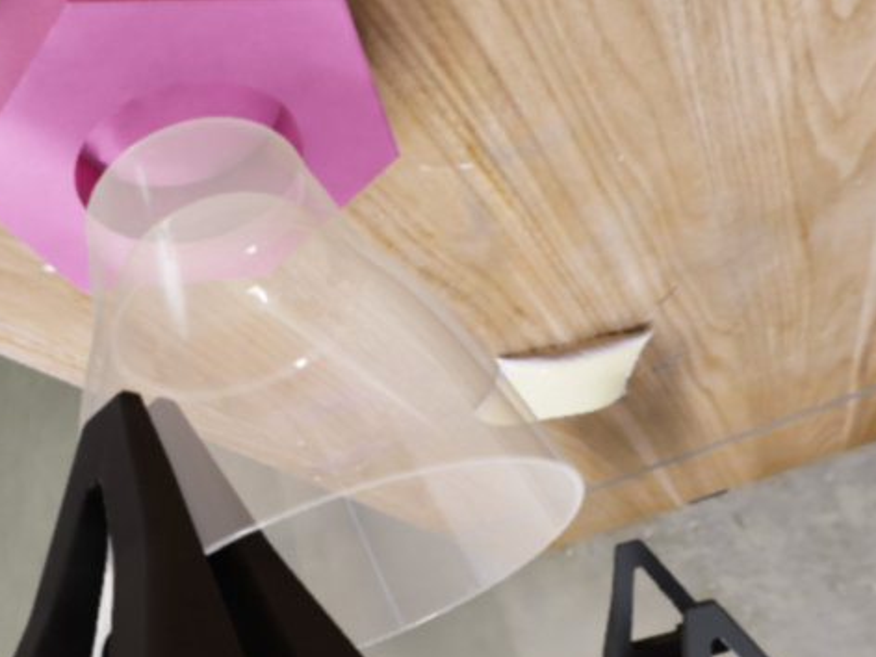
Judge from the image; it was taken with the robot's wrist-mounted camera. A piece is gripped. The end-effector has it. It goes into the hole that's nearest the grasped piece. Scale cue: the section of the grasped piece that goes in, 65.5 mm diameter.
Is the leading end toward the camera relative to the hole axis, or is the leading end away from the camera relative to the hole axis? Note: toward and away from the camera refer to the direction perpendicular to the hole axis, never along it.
Toward
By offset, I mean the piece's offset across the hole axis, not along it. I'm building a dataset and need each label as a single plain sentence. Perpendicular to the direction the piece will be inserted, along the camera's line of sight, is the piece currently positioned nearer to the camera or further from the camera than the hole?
It is positioned nearer to the camera.
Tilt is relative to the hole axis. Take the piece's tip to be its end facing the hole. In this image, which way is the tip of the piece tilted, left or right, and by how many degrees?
Left, 6 degrees
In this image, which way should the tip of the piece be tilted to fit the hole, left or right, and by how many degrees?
Right, 6 degrees
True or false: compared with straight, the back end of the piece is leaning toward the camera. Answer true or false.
true
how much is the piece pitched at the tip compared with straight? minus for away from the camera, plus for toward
-4°
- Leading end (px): (195, 203)
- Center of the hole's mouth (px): (190, 171)
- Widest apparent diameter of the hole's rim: 232 px
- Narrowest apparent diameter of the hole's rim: 158 px
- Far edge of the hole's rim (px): (206, 239)
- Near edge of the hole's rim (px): (170, 84)
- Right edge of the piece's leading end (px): (298, 171)
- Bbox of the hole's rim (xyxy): [74, 80, 302, 243]
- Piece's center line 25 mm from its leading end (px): (221, 270)
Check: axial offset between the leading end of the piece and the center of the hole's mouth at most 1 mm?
No
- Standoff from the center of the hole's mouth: 16.9 mm
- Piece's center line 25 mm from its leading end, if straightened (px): (212, 277)
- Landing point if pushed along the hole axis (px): (184, 159)
